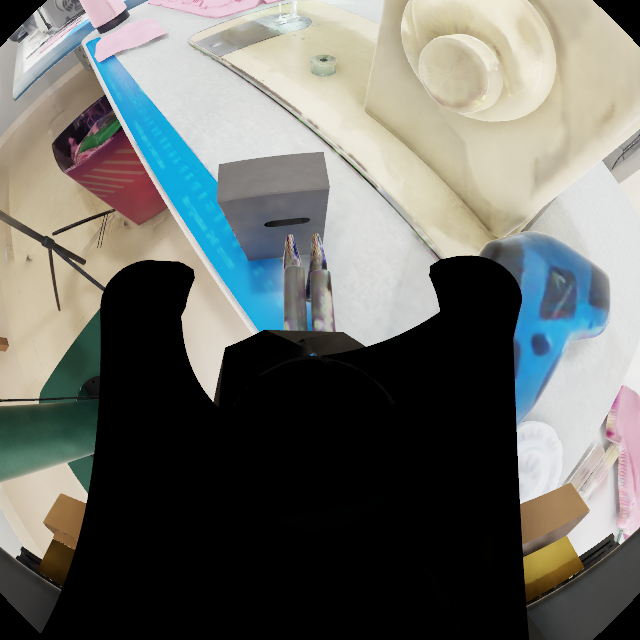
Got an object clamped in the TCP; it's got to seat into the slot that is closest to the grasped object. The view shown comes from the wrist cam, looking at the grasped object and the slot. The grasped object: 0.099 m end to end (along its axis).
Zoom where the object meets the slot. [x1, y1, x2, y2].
[200, 140, 390, 330]
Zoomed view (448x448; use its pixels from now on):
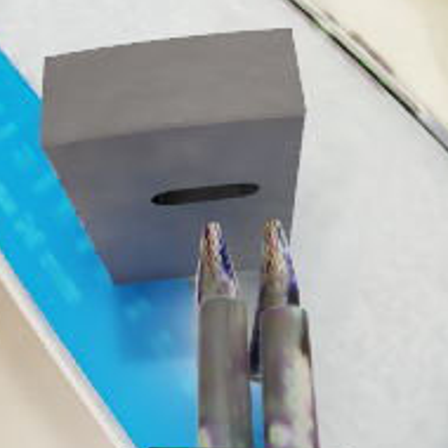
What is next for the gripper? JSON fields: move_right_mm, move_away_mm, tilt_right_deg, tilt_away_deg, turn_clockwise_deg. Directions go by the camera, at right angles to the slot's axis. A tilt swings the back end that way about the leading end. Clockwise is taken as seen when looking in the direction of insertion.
{"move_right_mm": -5.6, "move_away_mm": 0.1, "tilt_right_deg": 4, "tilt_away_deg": 10, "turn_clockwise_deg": 0}
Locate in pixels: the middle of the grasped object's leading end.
(242, 222)
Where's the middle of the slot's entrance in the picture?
(205, 194)
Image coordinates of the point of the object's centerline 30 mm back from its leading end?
(249, 390)
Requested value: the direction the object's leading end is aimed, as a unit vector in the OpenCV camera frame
[-0.06, -0.94, 0.33]
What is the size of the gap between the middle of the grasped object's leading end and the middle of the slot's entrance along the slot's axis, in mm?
6.0 mm
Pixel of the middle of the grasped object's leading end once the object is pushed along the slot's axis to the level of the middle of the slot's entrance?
(238, 190)
